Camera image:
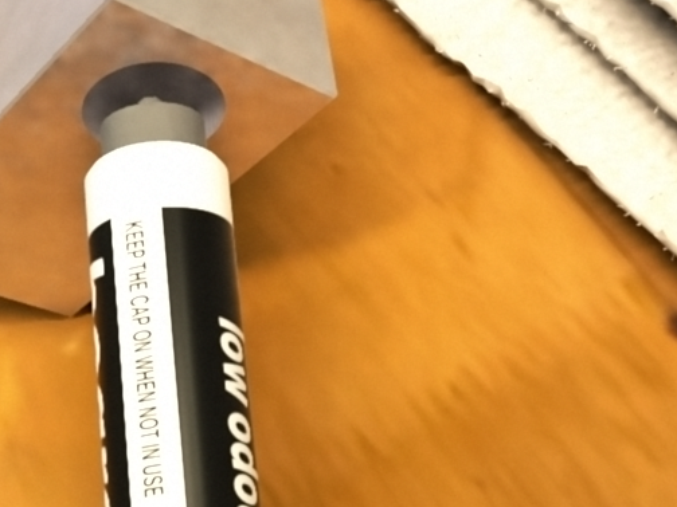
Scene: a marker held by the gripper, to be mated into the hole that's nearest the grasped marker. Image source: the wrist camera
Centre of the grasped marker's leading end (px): (150, 98)
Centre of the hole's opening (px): (154, 111)
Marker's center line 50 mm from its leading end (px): (181, 480)
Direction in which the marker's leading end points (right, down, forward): [-0.08, -0.92, 0.38]
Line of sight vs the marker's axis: 61 degrees

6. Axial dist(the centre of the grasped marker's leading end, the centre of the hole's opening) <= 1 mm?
Yes
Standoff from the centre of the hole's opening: 0 mm
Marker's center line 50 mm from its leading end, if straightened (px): (177, 453)
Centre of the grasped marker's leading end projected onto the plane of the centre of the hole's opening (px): (149, 96)

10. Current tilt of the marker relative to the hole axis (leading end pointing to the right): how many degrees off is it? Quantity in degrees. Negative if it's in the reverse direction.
0

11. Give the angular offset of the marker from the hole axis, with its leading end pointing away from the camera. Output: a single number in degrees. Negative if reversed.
-11

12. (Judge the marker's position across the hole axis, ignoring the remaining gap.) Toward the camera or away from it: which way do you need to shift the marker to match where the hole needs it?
Away

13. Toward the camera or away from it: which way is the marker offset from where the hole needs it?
Toward
